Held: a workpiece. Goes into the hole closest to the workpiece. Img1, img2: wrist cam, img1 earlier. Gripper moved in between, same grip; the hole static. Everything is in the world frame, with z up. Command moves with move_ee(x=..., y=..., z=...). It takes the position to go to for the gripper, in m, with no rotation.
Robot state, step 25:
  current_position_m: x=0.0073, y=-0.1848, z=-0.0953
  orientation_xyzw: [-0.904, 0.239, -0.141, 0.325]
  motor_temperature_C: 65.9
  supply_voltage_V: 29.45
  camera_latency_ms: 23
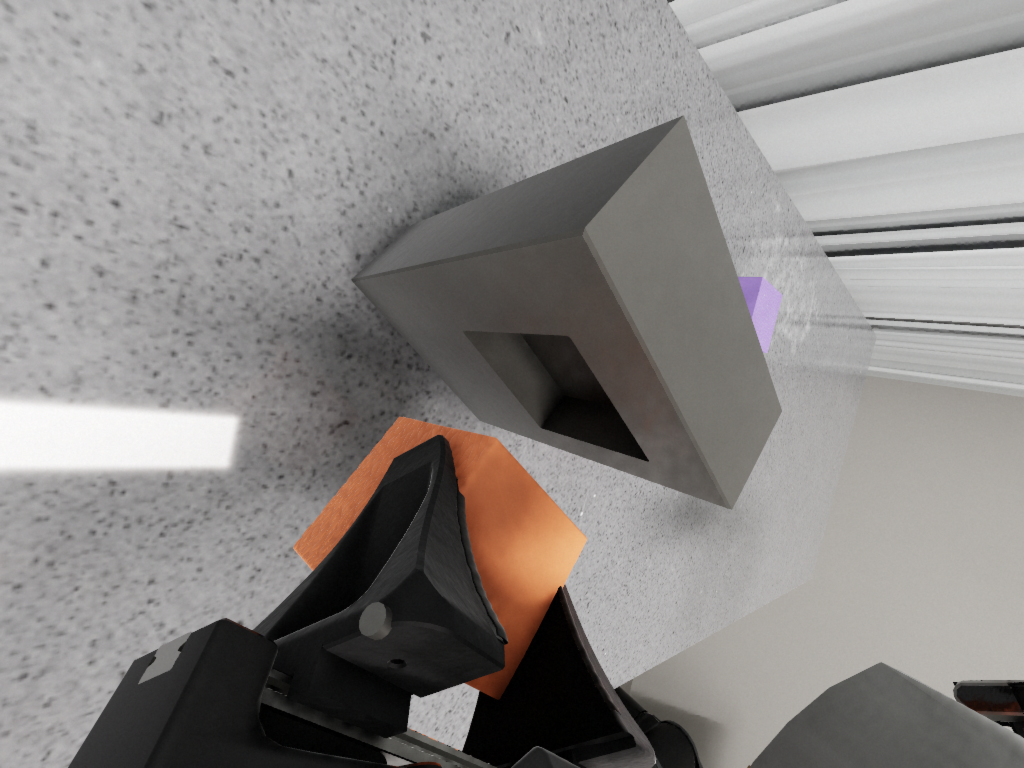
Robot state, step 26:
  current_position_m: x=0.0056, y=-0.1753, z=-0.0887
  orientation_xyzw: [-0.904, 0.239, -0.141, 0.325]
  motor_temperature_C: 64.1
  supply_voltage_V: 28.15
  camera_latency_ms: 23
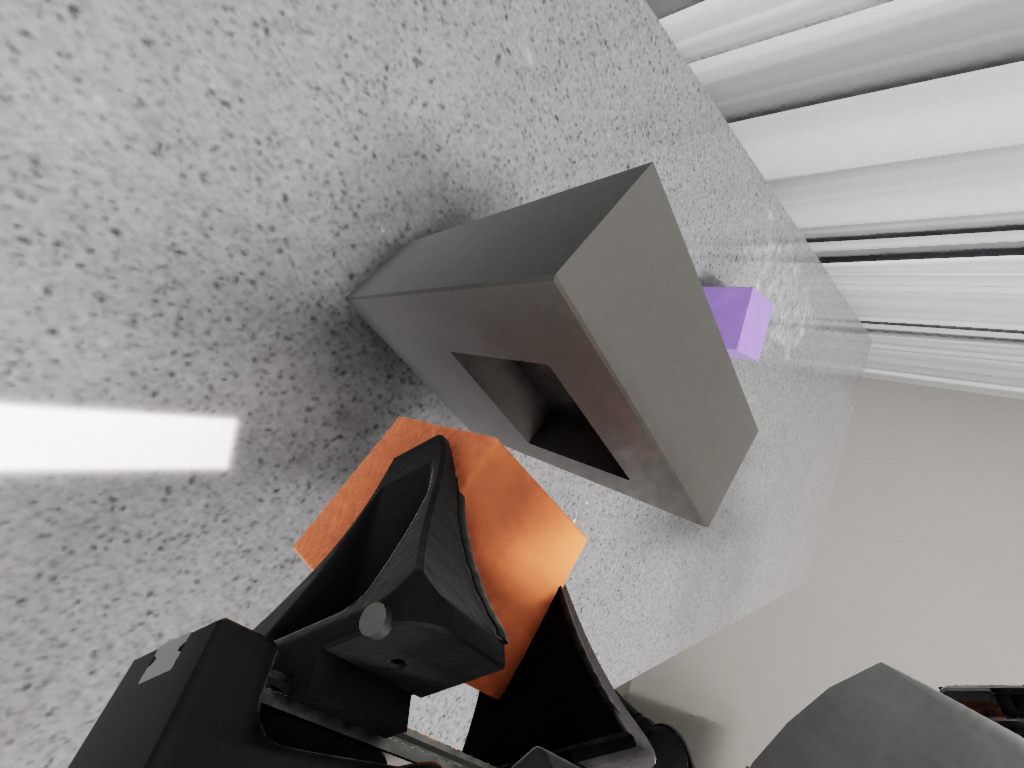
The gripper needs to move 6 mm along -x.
move_ee(x=-0.0004, y=-0.1753, z=-0.0887)
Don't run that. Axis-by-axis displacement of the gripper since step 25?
x=-0.0017, y=0.0095, z=0.0066
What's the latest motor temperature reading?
64.1 C
